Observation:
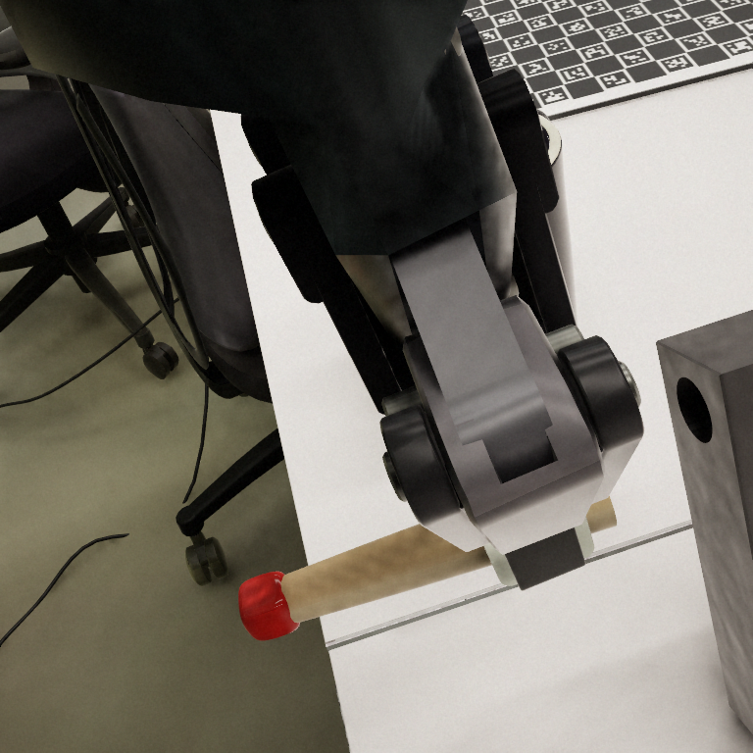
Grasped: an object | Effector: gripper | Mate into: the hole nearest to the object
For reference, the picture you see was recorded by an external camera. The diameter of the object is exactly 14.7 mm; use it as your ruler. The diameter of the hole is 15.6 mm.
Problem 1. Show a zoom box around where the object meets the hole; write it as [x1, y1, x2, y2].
[303, 160, 753, 610]
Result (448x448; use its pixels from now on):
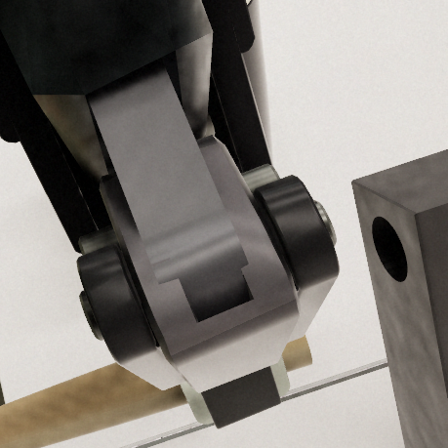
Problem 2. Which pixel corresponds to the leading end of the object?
[299, 332]
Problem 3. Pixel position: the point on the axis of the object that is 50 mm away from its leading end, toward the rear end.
[85, 404]
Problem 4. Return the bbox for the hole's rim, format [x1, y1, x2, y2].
[372, 216, 407, 281]
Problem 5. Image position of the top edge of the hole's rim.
[376, 216]
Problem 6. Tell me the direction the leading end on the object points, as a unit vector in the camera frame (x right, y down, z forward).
[0.94, -0.33, -0.07]
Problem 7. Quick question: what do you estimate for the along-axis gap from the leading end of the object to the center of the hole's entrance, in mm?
27 mm
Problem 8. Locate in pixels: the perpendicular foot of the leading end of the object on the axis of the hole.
[279, 285]
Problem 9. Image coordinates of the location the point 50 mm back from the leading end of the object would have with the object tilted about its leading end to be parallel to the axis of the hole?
[83, 404]
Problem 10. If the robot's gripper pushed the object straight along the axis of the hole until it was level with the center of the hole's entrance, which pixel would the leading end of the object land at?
[411, 294]
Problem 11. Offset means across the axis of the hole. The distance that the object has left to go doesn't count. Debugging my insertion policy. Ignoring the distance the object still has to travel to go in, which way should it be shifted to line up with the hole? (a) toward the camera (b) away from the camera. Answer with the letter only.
b
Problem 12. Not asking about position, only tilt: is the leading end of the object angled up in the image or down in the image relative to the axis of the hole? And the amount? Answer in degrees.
0°
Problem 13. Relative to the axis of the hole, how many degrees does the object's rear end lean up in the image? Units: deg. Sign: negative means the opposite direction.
0
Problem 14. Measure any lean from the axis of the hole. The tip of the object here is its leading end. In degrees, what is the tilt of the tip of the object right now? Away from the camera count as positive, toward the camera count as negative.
-6°
